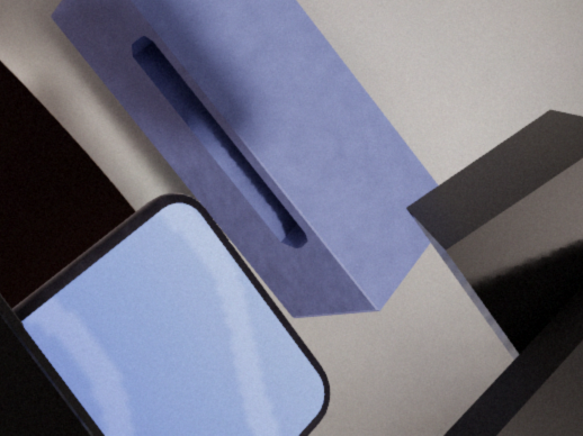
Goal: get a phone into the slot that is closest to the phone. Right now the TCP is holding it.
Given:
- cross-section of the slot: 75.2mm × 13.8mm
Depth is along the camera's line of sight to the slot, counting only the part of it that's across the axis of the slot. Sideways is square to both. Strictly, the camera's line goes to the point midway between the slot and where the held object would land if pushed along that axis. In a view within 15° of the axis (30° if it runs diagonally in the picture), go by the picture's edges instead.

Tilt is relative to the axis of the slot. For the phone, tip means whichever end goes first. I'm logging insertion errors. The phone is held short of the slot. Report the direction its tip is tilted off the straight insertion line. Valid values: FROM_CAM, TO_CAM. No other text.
TO_CAM
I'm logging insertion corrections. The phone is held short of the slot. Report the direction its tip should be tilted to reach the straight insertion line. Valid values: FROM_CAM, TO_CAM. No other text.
FROM_CAM
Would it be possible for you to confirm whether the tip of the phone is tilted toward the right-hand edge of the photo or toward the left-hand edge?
It is tilted toward the right-hand edge.
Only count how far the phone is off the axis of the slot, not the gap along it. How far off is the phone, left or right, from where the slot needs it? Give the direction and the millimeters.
34.7 mm right
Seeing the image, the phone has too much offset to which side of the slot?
The right
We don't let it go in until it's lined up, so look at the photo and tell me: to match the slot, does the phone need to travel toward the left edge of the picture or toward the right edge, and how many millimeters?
Toward the left edge, 34.7 mm
